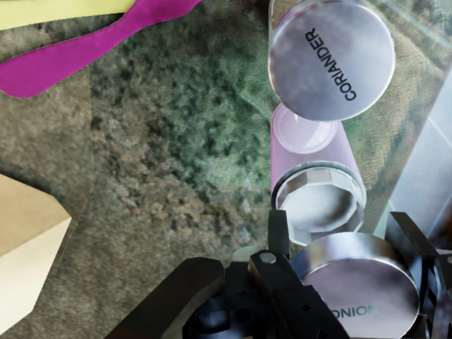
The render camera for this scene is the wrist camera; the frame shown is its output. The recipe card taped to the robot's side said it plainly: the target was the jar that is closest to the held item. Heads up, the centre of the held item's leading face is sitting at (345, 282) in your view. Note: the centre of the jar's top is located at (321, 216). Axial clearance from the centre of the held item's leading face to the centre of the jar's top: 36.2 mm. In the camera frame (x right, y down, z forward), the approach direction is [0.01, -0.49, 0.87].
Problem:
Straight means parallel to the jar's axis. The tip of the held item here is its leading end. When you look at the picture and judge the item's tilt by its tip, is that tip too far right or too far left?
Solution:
The tip is too far left.
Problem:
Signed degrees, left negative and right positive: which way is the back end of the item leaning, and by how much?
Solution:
+1.9°
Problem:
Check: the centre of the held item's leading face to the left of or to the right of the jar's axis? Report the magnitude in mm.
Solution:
right, 4 mm
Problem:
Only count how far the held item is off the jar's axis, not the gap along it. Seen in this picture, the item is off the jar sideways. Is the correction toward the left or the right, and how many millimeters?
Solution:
Toward the left, 4 mm
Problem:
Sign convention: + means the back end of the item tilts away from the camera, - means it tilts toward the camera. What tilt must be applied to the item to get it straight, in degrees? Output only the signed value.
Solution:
+5.3
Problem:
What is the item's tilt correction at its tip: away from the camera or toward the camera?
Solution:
The tip needs 5.3° toward the camera.
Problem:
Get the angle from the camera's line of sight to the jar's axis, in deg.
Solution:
40.8 deg
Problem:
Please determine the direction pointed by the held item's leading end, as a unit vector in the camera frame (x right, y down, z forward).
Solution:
[0.00, -0.41, 0.91]
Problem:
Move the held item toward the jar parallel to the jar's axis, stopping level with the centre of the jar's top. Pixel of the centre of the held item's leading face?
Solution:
(331, 214)
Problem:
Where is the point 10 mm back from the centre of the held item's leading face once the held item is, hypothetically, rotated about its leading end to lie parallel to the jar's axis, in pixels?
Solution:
(350, 306)
